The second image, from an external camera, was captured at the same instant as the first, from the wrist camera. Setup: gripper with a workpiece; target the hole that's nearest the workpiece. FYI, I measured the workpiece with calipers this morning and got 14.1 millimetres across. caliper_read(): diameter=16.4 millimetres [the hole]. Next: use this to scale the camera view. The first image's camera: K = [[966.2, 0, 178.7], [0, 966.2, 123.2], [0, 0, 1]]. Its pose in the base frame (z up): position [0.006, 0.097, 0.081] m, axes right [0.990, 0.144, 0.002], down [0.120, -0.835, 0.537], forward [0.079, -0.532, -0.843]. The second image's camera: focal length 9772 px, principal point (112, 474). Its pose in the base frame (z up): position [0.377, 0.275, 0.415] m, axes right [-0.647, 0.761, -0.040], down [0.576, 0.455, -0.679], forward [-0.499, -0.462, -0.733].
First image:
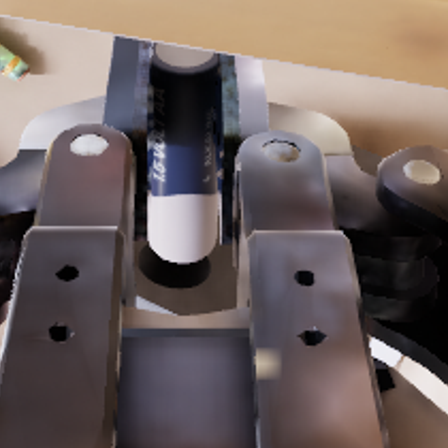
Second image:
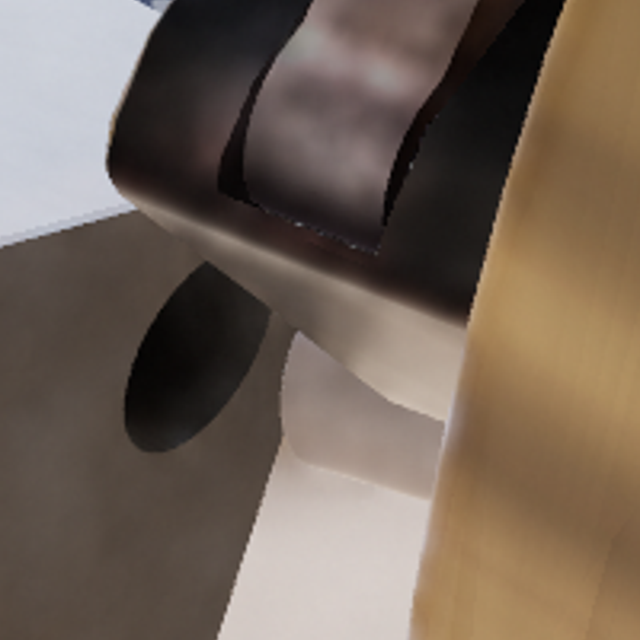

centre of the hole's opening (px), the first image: (174, 263)
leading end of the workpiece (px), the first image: (182, 242)
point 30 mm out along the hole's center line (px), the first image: (194, 151)
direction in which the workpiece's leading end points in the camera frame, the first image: [-0.01, 0.75, 0.66]
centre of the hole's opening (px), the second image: (199, 349)
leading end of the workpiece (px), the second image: (318, 362)
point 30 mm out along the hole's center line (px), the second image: (532, 544)
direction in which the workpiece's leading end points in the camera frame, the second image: [-0.83, -0.26, 0.50]
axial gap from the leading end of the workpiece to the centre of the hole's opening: 11.2 mm
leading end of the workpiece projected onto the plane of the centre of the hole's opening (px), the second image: (194, 290)
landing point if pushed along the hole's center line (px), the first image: (174, 282)
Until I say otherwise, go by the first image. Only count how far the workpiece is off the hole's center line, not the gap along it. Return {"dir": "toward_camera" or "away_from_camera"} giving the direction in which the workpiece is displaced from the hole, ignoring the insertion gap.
{"dir": "toward_camera"}
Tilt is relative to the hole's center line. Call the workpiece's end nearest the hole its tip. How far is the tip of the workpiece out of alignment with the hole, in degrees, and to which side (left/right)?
7 degrees, right
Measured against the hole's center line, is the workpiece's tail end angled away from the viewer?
no
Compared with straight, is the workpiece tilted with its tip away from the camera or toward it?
It's tilted with its tip away from the camera.
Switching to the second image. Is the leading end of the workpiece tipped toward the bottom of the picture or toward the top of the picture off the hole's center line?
down
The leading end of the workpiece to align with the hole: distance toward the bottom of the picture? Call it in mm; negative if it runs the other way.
3.4
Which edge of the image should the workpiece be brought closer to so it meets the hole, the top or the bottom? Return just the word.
bottom
